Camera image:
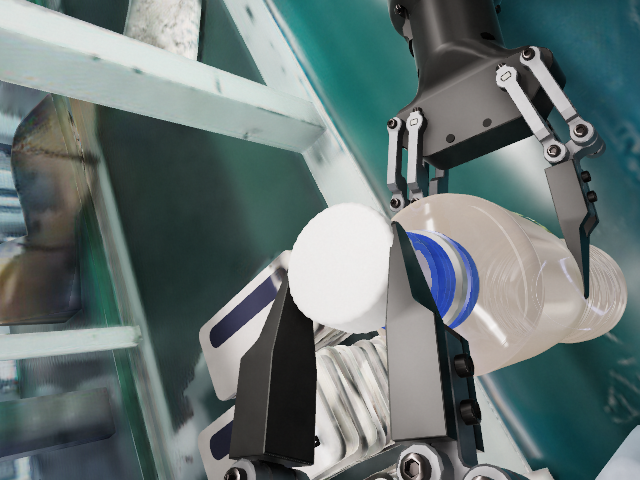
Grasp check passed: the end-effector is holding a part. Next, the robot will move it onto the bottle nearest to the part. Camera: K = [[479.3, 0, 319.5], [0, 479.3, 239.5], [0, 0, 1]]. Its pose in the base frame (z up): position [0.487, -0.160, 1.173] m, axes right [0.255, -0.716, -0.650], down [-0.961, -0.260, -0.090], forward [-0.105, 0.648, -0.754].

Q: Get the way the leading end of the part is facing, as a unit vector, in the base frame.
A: [-0.23, 0.00, -0.97]

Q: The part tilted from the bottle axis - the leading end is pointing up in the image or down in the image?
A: down

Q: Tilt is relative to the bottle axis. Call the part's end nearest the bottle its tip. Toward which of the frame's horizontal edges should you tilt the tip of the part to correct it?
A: Toward the top edge

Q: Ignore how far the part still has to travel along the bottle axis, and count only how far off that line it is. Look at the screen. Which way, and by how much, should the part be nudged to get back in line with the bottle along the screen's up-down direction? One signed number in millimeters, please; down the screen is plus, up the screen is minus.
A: +2 mm

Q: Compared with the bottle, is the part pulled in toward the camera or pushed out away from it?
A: Pushed out

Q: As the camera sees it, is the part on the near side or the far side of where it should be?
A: the far side

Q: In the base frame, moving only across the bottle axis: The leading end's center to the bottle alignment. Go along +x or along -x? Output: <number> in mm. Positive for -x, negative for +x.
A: 0

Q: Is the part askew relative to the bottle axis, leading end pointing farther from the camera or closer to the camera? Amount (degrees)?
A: farther, 3°

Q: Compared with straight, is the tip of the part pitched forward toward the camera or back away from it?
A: The tip is pitched back away from the camera.

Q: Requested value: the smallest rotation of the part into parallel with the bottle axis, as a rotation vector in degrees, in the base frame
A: [0, -13, 0]

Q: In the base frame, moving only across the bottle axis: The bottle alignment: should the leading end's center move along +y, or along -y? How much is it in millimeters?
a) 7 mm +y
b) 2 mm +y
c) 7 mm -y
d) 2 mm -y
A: c
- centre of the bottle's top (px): (392, 281)
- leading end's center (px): (363, 274)
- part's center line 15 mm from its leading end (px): (336, 260)
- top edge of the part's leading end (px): (372, 217)
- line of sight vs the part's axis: 34°
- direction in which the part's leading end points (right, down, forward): [0.58, 0.31, 0.76]
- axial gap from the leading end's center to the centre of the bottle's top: 6 mm
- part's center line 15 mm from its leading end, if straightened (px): (332, 272)
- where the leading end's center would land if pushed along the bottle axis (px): (373, 274)
